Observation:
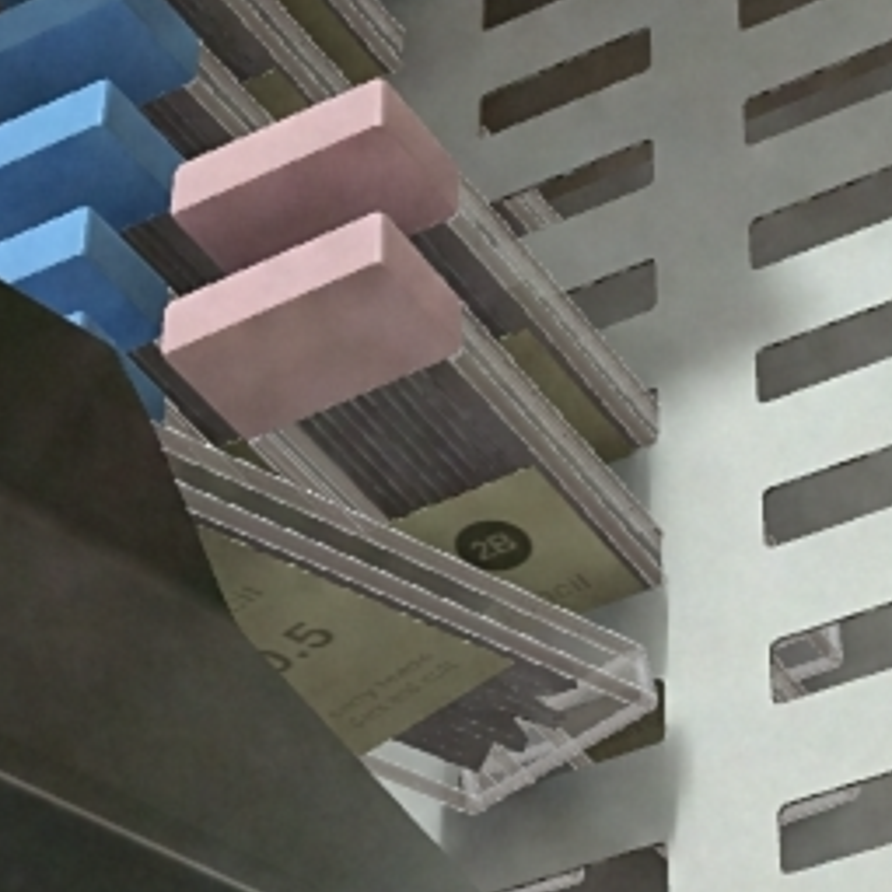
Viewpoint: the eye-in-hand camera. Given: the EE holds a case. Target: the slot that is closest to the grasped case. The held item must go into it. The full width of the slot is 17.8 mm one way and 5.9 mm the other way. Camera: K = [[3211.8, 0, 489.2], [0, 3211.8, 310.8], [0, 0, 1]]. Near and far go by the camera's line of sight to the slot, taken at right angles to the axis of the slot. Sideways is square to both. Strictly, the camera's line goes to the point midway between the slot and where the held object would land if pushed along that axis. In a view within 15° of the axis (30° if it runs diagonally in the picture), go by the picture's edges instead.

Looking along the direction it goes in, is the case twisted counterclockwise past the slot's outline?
Yes.

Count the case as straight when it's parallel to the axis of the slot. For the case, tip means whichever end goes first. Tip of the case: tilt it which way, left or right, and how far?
15.0° to the left

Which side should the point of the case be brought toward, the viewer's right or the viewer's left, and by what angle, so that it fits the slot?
The viewer's left, 15.0°

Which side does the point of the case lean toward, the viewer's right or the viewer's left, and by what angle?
The viewer's right, 15.0°

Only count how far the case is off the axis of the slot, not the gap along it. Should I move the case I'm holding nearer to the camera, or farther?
I should move it farther.

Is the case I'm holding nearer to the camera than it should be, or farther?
It's nearer than it should be.

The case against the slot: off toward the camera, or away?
toward the camera

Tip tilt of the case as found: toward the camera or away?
As found, the tip is tilted 4.6° away from the camera.

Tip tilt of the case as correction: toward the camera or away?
As correction, the tip should be tilted 4.6° toward the camera.
